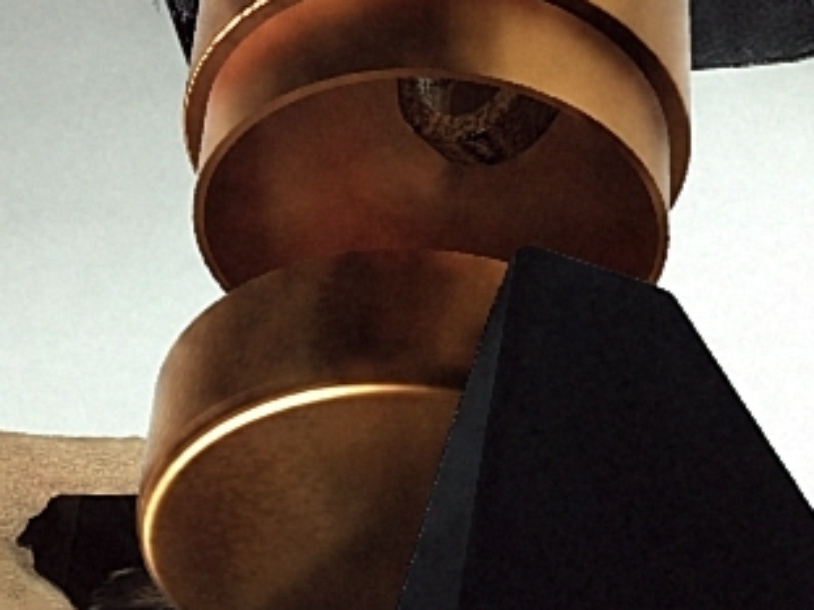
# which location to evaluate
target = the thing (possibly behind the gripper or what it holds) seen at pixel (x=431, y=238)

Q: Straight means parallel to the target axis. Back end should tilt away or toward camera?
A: away
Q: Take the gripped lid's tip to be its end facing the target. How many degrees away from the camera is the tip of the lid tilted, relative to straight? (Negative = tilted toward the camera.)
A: 4°
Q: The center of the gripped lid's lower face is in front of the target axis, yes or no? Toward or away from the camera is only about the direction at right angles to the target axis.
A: No
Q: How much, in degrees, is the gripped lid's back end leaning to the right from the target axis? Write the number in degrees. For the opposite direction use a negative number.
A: 0
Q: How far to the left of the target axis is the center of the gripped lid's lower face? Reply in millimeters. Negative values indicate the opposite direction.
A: 0.1
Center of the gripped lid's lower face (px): [418, 428]
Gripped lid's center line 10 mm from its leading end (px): [410, 555]
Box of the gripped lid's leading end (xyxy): [153, 246, 678, 579]
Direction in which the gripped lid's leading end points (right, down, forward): [0.00, -0.78, 0.62]
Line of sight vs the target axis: 50°
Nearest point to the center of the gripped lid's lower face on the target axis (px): [423, 366]
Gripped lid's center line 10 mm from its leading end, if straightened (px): [409, 561]
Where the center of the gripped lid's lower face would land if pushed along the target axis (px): [426, 302]
